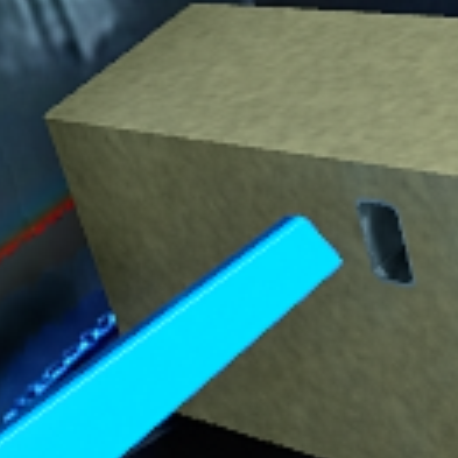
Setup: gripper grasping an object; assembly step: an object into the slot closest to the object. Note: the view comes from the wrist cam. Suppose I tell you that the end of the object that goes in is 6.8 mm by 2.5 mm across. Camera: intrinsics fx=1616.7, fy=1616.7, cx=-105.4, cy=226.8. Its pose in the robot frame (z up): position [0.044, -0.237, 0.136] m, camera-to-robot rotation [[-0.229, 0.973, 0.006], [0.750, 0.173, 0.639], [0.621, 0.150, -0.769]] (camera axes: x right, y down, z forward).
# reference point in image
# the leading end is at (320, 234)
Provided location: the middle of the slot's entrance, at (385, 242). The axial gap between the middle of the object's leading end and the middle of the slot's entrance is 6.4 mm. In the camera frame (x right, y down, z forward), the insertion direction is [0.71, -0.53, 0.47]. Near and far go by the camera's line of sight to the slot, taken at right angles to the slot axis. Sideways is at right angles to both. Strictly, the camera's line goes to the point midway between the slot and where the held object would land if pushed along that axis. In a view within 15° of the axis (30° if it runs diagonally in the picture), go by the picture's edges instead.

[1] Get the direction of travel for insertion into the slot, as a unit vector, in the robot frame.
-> [-0.68, 0.74, 0.00]

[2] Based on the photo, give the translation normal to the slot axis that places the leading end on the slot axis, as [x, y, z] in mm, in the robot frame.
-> [3.5, 3.2, 1.1]

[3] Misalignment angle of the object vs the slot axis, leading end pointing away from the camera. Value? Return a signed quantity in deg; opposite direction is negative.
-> -14.9

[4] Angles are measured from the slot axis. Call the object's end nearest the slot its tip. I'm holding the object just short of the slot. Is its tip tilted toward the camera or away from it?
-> Toward the camera.

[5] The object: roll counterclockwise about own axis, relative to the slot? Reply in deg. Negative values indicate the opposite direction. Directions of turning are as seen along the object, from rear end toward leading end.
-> 16.4
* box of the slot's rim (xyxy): [358, 201, 412, 283]
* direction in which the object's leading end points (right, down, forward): [0.78, -0.58, 0.21]
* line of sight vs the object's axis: 66.1°
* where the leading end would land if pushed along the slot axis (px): (363, 195)
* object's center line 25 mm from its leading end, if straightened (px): (136, 403)
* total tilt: 15.4°
